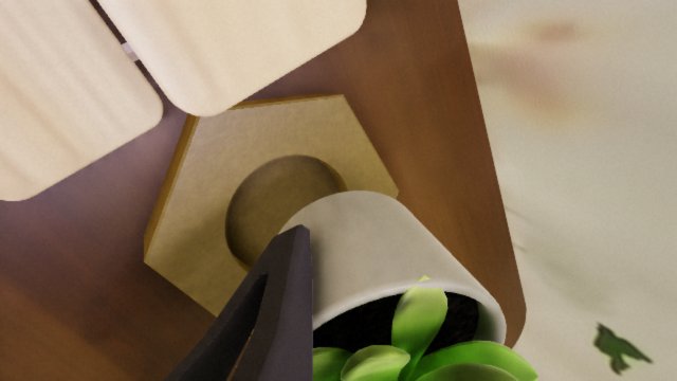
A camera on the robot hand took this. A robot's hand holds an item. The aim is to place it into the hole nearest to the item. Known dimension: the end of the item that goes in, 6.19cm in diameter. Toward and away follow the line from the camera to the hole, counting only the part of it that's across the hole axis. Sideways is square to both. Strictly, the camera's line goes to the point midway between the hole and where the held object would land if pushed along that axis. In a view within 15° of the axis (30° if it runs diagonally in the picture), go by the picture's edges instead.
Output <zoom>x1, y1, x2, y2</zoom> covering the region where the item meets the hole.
<zoom>70, 31, 420, 381</zoom>
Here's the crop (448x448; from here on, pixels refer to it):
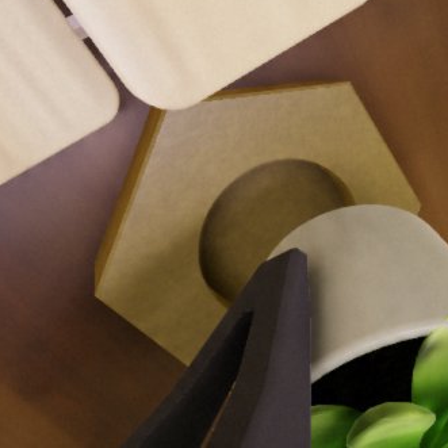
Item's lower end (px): [353, 283]
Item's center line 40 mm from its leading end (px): [393, 396]
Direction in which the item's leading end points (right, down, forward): [-0.22, -0.51, 0.83]
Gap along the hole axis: 44 mm
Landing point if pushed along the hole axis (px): [297, 237]
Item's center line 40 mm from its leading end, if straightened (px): [438, 353]
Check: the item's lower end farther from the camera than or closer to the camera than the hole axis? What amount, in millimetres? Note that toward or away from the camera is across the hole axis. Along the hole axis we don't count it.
Farther, 2 mm
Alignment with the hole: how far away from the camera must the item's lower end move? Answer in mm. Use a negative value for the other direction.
-2
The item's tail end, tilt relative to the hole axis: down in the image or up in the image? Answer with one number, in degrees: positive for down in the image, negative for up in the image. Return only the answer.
21
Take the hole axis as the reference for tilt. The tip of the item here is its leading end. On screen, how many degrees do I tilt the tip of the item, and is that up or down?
21°, down
